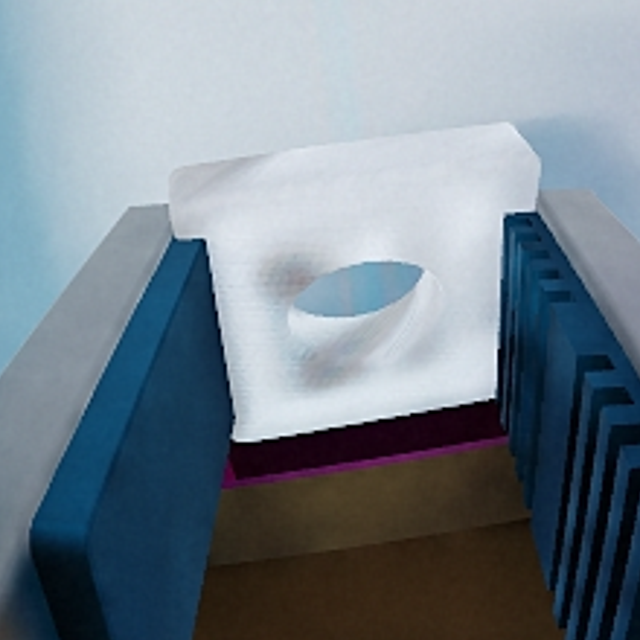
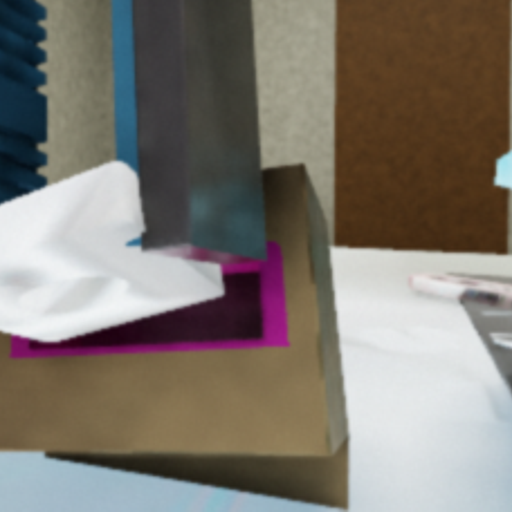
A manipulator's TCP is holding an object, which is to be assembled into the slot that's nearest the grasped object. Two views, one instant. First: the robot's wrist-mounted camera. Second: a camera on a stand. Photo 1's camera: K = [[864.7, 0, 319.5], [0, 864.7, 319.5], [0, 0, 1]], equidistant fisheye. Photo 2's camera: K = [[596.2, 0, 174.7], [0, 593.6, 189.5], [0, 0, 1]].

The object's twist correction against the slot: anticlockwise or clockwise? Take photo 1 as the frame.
The twist correction is clockwise.
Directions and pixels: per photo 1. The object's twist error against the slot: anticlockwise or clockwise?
The twist error is anticlockwise.
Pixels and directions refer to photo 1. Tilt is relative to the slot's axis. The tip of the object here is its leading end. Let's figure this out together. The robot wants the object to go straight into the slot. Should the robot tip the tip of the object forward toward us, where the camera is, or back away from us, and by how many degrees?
Forward toward us, 7.7 degrees.
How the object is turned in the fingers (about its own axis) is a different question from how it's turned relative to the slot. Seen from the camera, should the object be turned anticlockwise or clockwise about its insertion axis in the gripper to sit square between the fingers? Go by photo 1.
Clockwise
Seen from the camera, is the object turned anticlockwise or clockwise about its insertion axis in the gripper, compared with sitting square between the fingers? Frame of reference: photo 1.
Anticlockwise
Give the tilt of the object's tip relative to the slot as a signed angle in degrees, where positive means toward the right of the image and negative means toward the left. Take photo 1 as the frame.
-7.4°
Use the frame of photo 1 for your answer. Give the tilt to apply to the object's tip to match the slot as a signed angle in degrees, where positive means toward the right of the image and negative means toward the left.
+7.4°
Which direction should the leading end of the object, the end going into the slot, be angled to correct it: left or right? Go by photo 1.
right
